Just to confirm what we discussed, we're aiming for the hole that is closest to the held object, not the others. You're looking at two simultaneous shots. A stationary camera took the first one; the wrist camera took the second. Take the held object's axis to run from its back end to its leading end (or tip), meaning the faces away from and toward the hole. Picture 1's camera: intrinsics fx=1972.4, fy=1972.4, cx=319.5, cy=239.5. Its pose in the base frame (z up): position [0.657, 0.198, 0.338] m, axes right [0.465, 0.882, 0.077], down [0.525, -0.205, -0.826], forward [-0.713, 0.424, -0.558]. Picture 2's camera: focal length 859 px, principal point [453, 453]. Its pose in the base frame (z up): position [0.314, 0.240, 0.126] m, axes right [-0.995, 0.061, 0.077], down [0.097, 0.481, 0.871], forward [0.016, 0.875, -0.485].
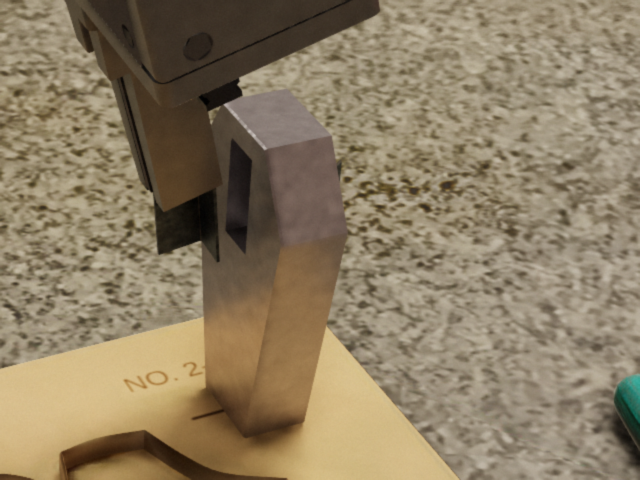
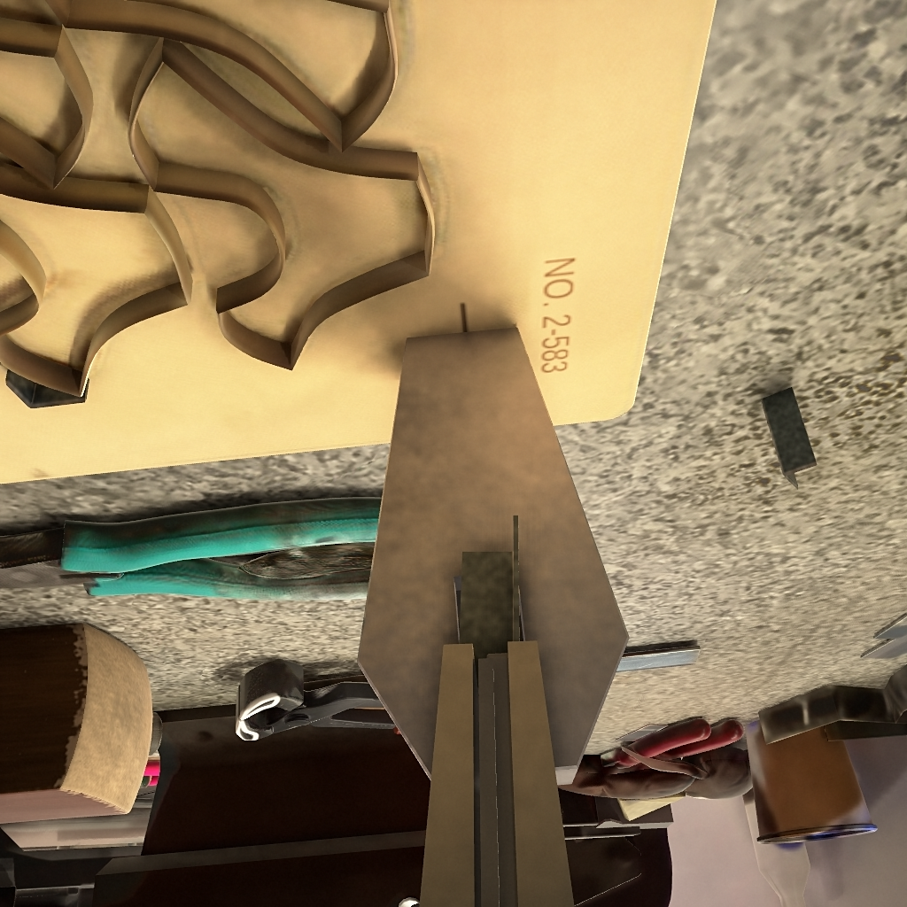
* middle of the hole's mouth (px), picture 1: [238, 196]
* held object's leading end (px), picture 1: [209, 210]
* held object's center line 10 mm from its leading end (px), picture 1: [170, 224]
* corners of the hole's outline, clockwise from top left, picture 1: [231, 136], [252, 160], [245, 255], [225, 230]
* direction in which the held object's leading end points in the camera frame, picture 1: [0.89, -0.32, 0.34]
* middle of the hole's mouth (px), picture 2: [492, 648]
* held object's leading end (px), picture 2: [489, 621]
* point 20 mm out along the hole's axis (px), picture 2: [489, 610]
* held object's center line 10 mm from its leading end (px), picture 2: [487, 592]
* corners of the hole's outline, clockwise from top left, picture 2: [453, 576], [517, 570], [535, 728], [465, 734]
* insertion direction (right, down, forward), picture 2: [0.06, 0.48, 0.87]
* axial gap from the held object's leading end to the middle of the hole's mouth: 7.5 mm
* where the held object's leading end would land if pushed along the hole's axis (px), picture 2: [490, 635]
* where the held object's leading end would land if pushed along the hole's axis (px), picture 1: [238, 204]
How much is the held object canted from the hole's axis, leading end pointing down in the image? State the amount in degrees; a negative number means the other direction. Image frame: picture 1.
-6
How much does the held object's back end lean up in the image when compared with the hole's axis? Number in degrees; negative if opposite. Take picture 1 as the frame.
-6
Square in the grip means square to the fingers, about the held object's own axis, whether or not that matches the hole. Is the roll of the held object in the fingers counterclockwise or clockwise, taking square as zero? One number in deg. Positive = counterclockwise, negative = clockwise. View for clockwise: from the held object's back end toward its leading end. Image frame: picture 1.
-2
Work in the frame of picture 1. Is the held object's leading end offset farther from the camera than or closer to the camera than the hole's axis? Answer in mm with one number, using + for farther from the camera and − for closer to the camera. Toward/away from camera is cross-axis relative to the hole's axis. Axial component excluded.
1.3
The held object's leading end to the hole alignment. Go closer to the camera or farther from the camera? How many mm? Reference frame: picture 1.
1.3 mm closer
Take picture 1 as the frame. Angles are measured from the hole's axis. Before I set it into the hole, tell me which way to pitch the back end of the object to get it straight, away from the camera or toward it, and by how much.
Toward the camera by 5°
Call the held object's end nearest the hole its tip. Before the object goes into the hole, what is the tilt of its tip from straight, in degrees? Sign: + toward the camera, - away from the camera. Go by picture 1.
+5°
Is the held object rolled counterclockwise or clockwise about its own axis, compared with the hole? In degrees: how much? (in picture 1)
6° clockwise
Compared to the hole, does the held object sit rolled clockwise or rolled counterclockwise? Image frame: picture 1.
clockwise
